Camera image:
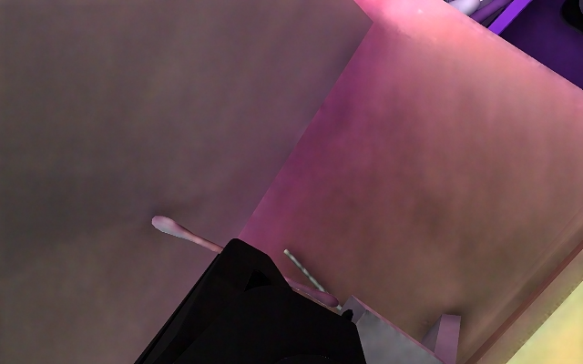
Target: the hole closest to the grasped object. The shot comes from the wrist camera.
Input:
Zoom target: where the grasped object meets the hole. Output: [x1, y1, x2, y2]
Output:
[260, 254, 370, 364]
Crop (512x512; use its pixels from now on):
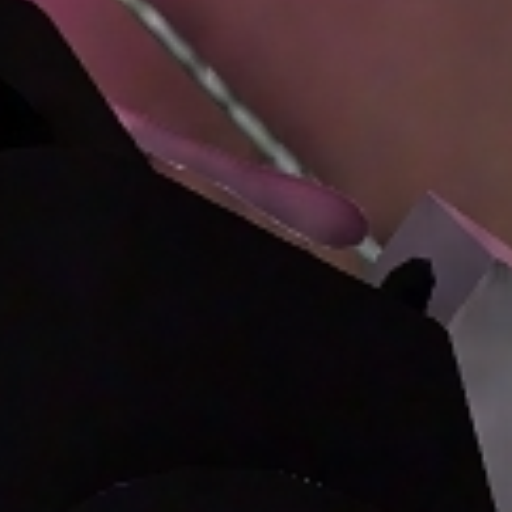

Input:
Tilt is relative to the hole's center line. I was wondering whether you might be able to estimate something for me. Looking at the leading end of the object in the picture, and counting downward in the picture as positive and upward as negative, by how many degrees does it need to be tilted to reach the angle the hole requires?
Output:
+8°

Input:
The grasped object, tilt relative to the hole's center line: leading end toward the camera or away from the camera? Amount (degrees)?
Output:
away, 11°

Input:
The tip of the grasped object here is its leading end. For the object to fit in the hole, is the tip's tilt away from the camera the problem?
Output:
Yes

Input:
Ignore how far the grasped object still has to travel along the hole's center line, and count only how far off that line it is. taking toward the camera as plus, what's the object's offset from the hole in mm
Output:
-9.2 mm

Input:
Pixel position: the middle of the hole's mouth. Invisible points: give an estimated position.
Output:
[398, 304]

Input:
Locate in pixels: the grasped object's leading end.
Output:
[362, 234]

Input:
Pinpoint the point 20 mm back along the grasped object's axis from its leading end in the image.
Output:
[159, 140]

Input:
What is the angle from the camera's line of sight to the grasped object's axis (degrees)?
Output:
51°

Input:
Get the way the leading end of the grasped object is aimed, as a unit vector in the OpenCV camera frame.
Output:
[0.76, 0.44, 0.48]

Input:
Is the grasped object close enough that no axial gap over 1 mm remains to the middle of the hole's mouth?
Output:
yes

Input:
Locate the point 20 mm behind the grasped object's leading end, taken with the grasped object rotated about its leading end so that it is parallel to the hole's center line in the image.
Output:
[157, 91]

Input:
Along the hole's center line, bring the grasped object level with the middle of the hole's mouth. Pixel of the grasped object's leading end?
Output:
[367, 237]
